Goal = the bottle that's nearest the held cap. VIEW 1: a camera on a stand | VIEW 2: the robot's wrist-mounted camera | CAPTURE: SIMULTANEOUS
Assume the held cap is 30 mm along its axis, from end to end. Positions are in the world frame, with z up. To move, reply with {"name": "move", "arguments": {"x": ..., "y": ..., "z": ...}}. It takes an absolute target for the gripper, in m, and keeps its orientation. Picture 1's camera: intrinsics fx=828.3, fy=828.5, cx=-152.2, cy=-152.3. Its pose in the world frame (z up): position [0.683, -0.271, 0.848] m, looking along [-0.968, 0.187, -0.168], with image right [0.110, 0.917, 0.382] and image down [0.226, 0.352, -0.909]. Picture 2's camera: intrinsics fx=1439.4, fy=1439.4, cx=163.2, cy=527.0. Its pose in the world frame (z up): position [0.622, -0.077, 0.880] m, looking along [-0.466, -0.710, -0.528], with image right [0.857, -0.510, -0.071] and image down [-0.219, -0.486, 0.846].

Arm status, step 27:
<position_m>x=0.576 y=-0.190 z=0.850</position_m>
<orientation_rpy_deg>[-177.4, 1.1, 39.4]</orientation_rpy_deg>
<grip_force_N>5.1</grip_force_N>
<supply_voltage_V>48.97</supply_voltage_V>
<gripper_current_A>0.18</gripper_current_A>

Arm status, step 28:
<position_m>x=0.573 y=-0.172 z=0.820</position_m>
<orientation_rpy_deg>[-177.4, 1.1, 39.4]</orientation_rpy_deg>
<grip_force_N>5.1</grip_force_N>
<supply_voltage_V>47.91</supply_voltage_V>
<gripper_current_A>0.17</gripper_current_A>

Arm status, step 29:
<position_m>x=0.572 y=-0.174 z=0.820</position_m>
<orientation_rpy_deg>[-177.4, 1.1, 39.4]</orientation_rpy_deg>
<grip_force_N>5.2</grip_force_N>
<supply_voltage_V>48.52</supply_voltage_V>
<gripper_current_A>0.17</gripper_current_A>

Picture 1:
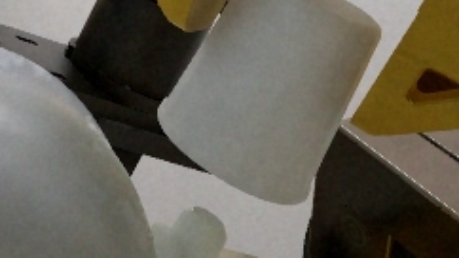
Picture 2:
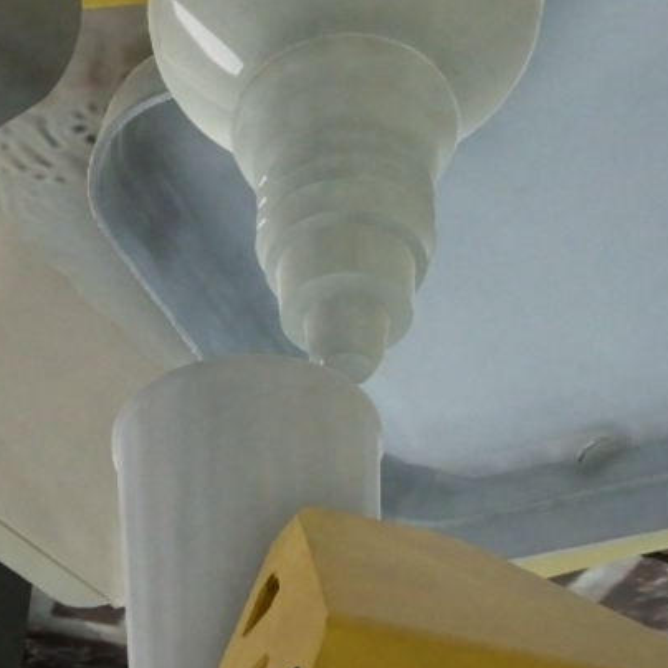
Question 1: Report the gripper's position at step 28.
x=0.573 y=-0.172 z=0.820

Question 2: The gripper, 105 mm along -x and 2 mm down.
{"name": "move", "arguments": {"x": 0.467, "y": -0.174, "z": 0.818}}

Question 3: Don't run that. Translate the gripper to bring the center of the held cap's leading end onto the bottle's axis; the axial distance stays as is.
{"name": "move", "arguments": {"x": 0.580, "y": -0.178, "z": 0.820}}

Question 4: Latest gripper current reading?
0.17 A
